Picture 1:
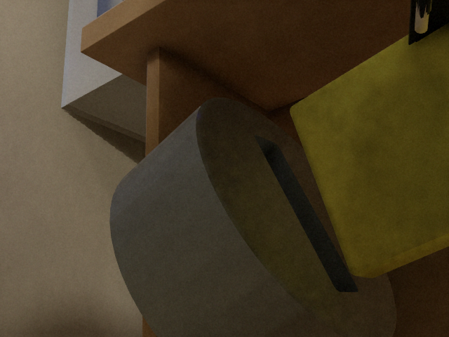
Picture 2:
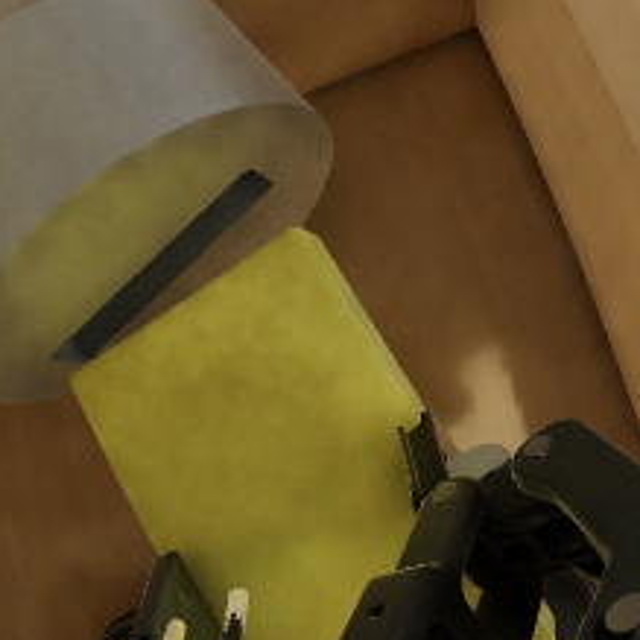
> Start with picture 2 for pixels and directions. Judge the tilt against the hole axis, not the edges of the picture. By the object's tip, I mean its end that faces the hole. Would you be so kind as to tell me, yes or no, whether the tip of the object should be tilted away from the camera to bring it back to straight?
Yes
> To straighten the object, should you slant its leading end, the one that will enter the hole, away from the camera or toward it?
away
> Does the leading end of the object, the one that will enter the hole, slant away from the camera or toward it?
toward
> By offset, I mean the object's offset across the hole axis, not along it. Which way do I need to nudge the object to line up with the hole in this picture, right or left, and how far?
Left, 0.9 mm
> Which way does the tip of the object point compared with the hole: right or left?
Right
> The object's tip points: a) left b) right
b
